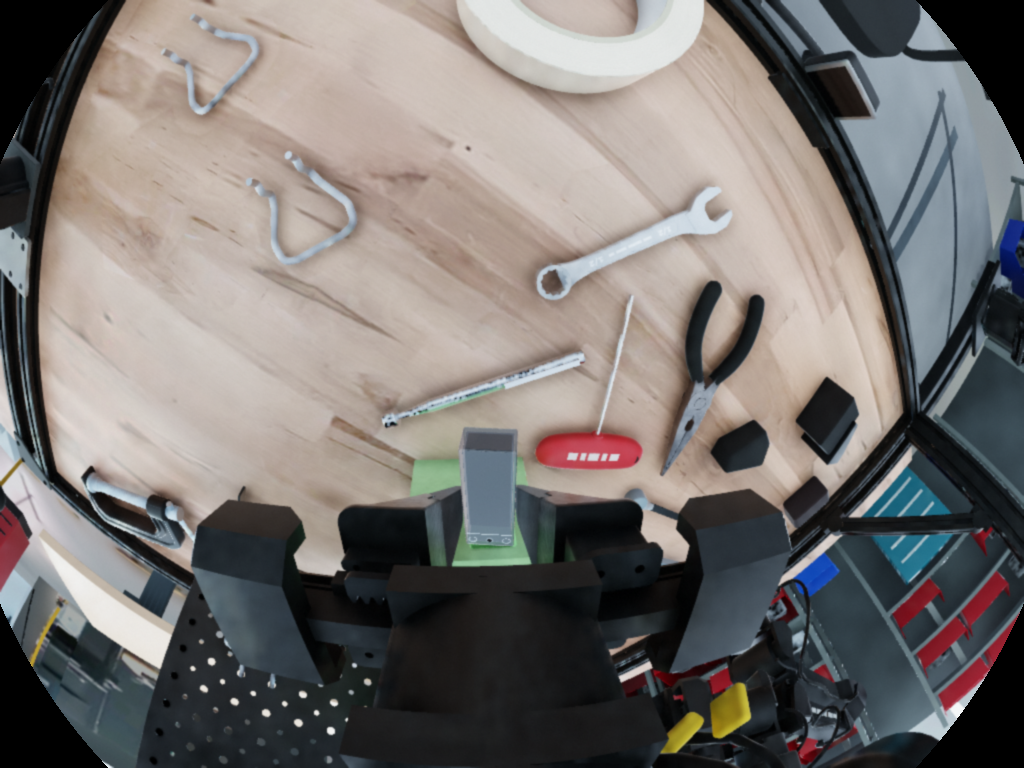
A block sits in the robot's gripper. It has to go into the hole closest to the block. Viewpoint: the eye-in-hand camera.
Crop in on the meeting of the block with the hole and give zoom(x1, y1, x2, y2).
zoom(350, 380, 580, 610)
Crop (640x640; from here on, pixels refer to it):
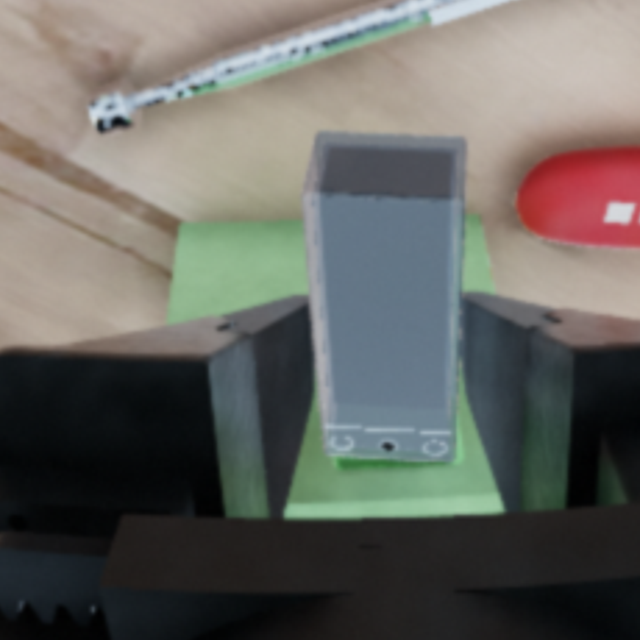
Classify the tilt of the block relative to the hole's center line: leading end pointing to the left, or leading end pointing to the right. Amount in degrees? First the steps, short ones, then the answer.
Leading end at [392, 427]
50 mm back along its center line: [388, 232]
If it were straight, that would be at [391, 233]
The difference has a component of 3.6 px to the left
At about 6.25 px/mm, that's 3.6 / 6.25 = 0.6 mm
Its tail end leans asin(0.6 / 50) = 1° that way, so its leading end points to the right
=> 1 degree right
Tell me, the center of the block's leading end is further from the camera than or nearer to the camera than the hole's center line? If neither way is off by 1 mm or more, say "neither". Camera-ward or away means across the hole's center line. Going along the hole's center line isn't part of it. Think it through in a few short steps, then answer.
Leading end at [392, 427], hole at [396, 431]
Gap along the axis ≈ 10.5 mm
Pushed straight in, it lands at [392, 459]
Its miss has a component of 28.7 px nearer to the camera
Scale that way ≈ 3.87 px/mm
Offset = 28.7 / 3.87 = 7.4 mm
=> Nearer
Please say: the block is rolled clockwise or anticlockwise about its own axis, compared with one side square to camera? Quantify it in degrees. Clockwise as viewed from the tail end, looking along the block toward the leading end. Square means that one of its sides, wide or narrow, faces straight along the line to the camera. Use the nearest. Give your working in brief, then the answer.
Across its leading end, its midline runs from [328, 423] to [456, 430]
Square to the camera, that would run from [327, 428] to [456, 425]
So it's rolled about 5° clockwise
=> 5 degrees clockwise
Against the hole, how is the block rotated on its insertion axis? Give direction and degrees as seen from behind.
Clockwise 8°
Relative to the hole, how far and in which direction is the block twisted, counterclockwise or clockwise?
It's twisted 8° clockwise.
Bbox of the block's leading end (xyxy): [323, 390, 457, 465]
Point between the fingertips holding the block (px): [386, 307]
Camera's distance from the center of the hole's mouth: 22.1 cm
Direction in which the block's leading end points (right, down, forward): [-0.02, 0.88, 0.48]
